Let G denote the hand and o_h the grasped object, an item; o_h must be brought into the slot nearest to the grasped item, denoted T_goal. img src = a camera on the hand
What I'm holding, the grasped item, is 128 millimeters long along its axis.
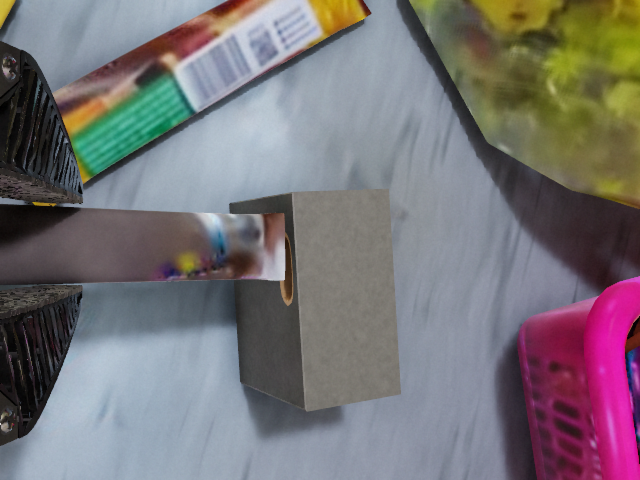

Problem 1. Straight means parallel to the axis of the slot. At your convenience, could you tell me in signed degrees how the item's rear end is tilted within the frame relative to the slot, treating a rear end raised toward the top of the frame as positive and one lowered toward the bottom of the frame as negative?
+3°

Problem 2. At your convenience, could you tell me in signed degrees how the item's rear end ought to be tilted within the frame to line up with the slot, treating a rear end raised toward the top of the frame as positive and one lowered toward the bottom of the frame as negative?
-3°

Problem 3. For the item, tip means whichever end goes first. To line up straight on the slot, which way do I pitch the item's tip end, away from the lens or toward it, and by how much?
Toward the lens, 12°

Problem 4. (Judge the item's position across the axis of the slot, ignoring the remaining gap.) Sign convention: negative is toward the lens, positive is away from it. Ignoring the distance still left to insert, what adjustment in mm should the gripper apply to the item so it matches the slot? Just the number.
7

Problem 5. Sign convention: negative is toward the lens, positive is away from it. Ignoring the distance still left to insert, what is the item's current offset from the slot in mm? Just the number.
-7

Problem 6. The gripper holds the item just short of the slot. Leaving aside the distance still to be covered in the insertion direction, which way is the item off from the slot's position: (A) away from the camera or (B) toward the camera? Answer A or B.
B

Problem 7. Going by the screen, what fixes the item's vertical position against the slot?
Bring it lower
